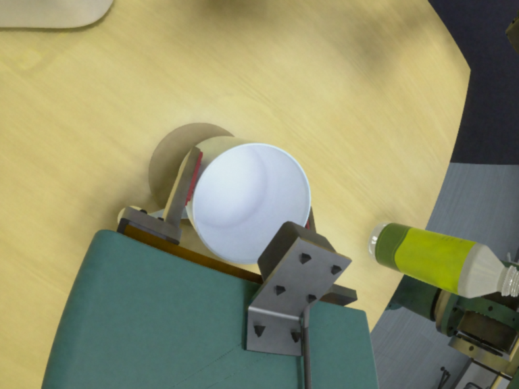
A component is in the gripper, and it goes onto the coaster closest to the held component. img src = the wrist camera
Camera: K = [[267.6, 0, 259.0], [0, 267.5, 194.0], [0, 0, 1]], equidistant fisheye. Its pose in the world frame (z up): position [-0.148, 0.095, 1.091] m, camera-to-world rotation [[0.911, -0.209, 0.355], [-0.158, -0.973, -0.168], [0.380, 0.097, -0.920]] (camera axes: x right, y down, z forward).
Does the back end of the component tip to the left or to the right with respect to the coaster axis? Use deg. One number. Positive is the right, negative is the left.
-2.5

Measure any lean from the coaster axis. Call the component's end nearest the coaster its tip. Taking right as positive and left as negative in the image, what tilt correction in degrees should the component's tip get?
-2.5°

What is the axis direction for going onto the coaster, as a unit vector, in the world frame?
[0.00, 0.00, -1.00]

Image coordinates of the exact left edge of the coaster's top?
(148, 176)

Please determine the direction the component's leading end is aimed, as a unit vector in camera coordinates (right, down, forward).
[-0.34, -0.20, 0.92]

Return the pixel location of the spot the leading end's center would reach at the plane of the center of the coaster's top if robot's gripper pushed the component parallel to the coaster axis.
(220, 182)

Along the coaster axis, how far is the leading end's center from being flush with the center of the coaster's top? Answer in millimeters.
Can't tell exactly from nearly end-on: probably 0 to 17 mm. A side view would settle it.

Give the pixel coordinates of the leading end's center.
(223, 182)

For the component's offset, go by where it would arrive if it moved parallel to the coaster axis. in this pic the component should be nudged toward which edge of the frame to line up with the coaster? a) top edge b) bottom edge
a

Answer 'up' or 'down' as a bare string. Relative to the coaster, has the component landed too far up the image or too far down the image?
down

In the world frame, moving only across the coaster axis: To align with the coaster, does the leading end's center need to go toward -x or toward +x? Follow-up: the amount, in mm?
17 mm -x

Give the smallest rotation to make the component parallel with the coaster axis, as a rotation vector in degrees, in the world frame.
[-5, 3, 0]

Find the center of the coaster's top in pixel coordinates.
(201, 175)

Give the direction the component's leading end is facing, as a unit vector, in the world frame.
[0.06, 0.09, -0.99]

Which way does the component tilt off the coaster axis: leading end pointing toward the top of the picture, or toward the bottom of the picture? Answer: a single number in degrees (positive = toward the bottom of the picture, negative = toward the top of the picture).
-5.8

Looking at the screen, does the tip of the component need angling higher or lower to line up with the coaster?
Lower
